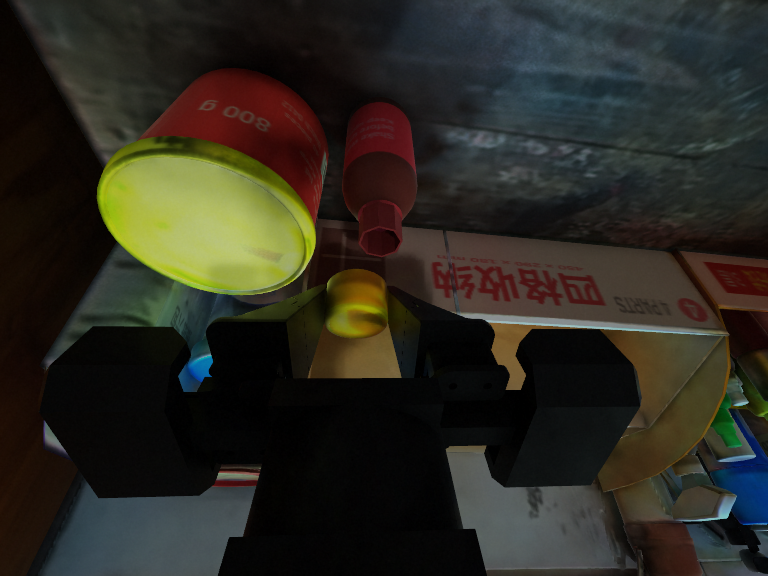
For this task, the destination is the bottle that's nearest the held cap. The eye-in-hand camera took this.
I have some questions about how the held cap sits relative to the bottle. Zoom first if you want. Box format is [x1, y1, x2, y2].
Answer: [250, 220, 420, 390]
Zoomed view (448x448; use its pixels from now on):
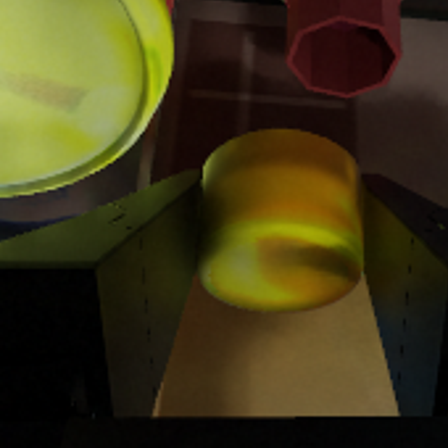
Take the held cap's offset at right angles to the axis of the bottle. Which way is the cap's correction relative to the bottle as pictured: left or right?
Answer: Right
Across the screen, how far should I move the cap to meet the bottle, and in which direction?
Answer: 13.7 mm to the right
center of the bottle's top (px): (343, 59)
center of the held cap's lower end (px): (282, 172)
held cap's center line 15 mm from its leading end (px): (280, 230)
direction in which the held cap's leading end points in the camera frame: [-0.02, -0.80, 0.60]
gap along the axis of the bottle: 37.8 mm
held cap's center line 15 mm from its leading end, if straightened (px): (280, 230)
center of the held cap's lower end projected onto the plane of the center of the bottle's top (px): (287, 48)
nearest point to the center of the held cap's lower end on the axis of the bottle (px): (344, 182)
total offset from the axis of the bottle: 14.1 mm
